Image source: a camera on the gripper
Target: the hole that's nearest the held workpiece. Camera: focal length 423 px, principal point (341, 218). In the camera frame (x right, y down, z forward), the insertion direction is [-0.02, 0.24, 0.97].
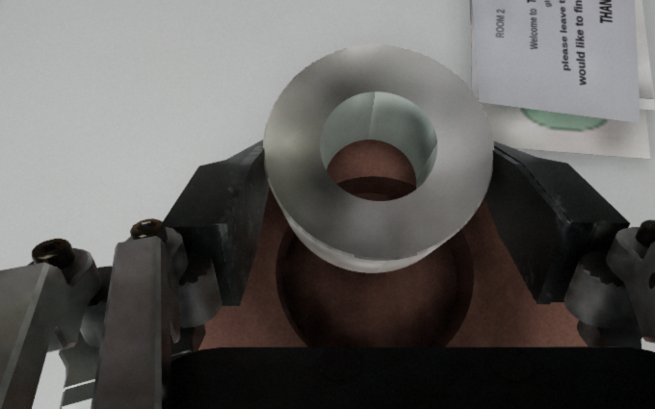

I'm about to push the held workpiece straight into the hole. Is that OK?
No. Shift the held workpiece 1.3 mm right and 30.2 mm down in the image. Then guide it straight in.
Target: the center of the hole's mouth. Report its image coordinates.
(375, 269)
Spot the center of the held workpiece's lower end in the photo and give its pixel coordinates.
(370, 182)
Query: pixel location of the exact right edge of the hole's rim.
(473, 270)
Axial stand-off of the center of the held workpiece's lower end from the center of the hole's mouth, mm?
Can't tell exactly from nearly end-on: probably 0 to 8 mm. A side view would help.
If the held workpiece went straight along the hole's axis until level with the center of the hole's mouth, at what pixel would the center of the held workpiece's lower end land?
(370, 183)
